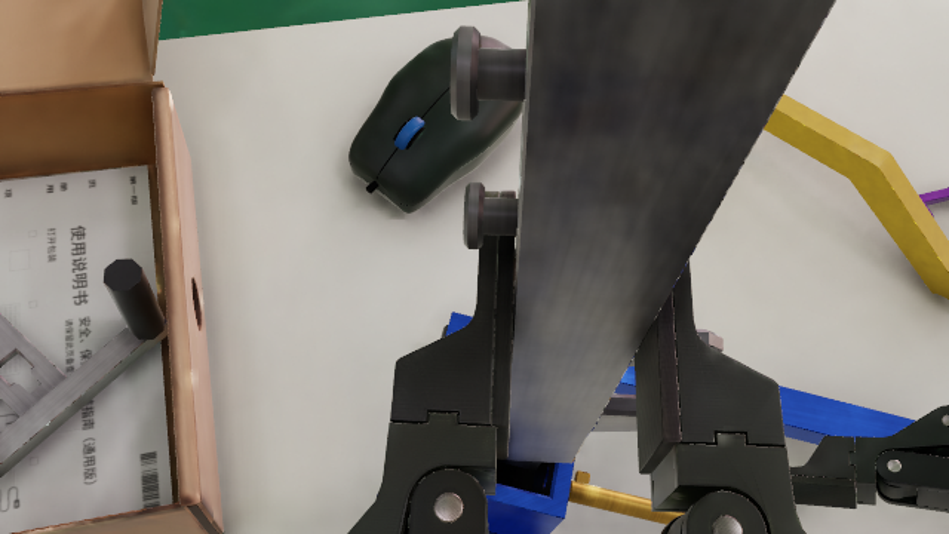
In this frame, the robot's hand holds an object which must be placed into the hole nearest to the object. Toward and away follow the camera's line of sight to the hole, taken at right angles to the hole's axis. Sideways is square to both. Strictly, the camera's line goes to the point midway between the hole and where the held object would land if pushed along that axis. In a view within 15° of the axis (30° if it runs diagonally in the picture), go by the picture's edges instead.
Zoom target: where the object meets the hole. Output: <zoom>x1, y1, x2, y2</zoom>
<zoom>400, 254, 680, 534</zoom>
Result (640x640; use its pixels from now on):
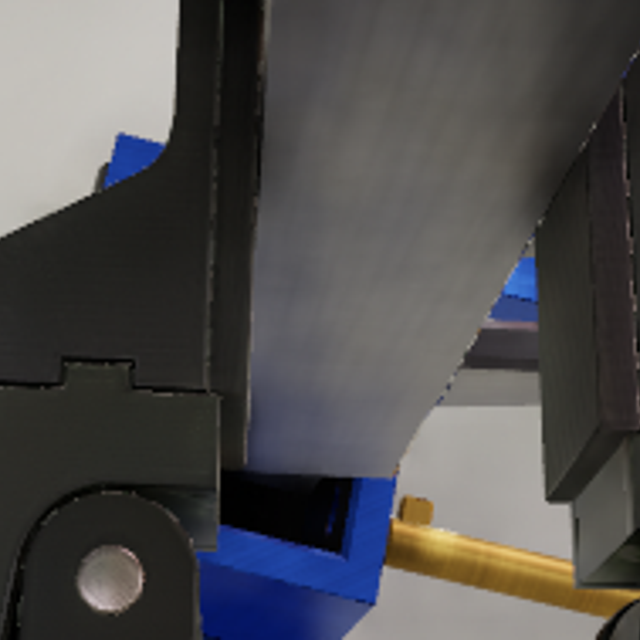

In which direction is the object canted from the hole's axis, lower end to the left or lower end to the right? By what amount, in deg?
3.1° right

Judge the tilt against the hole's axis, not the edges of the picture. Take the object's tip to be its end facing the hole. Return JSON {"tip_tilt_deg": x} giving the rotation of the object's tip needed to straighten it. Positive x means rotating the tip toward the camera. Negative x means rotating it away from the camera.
{"tip_tilt_deg": 10.8}

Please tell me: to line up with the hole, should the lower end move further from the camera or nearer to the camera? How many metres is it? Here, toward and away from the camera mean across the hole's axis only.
0.003 m nearer

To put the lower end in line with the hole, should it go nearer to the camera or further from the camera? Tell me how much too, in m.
0.003 m nearer

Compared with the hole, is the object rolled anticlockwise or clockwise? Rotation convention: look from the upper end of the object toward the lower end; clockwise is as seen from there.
Anticlockwise

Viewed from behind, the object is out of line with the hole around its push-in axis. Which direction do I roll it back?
Clockwise

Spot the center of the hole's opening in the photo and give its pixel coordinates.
(282, 462)

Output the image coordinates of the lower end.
(319, 397)

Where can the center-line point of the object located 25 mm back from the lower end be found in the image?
(329, 358)

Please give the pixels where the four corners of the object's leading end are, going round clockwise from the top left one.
(245, 317), (398, 324), (396, 480), (238, 472)

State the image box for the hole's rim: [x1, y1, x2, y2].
[191, 371, 370, 557]

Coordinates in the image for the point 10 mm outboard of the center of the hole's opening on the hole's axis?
(295, 441)

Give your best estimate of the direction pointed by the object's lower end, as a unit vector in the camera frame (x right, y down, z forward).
[0.02, 0.35, 0.94]

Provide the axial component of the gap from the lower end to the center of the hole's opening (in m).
0.022

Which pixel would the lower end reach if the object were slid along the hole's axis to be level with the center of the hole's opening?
(289, 446)
